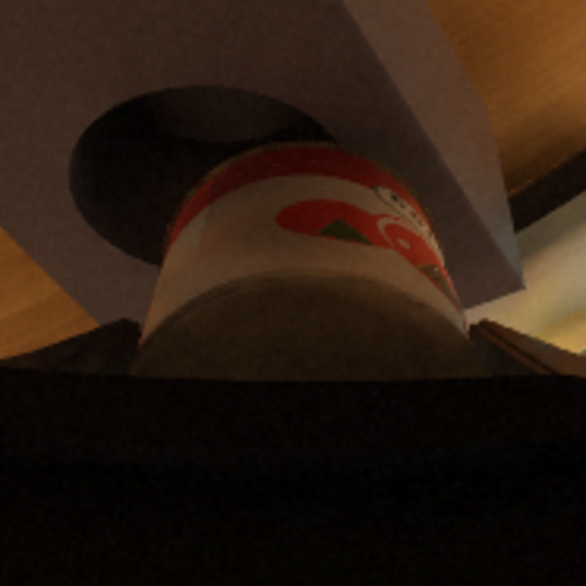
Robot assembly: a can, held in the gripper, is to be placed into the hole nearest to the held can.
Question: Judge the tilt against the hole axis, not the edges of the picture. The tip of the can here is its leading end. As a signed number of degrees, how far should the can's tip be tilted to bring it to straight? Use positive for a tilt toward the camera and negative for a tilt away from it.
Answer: +30°

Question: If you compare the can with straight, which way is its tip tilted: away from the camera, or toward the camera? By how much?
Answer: Away from the camera, 30 degrees

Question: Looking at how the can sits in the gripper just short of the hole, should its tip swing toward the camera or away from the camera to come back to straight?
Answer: Its tip should swing 30° toward the camera.

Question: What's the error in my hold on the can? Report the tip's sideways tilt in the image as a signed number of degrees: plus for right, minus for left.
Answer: 2°

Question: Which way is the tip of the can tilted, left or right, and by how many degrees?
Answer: Right, 2 degrees

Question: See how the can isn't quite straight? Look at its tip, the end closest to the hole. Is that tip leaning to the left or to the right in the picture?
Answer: Right

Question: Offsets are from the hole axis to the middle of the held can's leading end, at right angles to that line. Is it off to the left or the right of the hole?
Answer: right

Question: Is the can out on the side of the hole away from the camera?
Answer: Yes

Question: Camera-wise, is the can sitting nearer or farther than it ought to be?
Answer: farther
